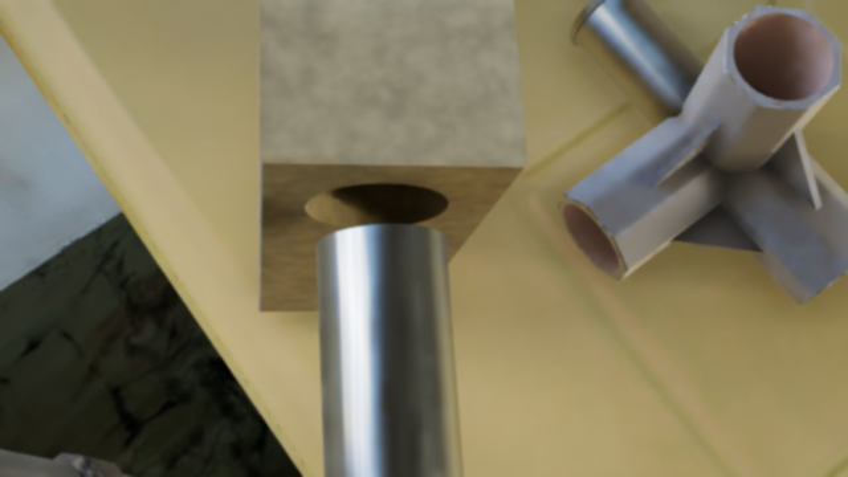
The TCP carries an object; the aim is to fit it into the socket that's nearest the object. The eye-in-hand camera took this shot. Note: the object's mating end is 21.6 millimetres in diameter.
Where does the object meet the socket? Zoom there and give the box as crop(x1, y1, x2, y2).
crop(170, 87, 560, 477)
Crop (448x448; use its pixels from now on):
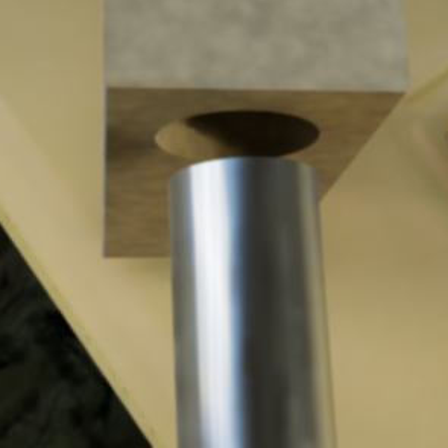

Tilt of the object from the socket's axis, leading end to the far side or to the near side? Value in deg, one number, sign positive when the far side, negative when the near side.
-0.2

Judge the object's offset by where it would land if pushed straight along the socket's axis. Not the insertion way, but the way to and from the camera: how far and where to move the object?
3.7 mm farther from the camera

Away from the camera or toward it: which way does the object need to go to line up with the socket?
away

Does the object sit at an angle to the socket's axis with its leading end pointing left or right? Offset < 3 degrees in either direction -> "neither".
neither

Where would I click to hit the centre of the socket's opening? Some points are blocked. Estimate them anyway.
x=237, y=137

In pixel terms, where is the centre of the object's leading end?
x=242, y=177

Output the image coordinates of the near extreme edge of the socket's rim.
x=236, y=110

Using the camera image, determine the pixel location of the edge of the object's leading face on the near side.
x=241, y=155

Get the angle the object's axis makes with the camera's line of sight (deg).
74.4 degrees

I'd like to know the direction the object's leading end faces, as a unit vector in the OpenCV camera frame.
[-0.07, -0.96, 0.27]

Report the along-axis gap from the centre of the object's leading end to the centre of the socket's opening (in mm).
7.2 mm

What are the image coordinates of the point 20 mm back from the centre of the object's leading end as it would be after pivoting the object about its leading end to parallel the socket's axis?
x=247, y=315

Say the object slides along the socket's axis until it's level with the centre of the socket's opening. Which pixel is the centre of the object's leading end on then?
x=240, y=130
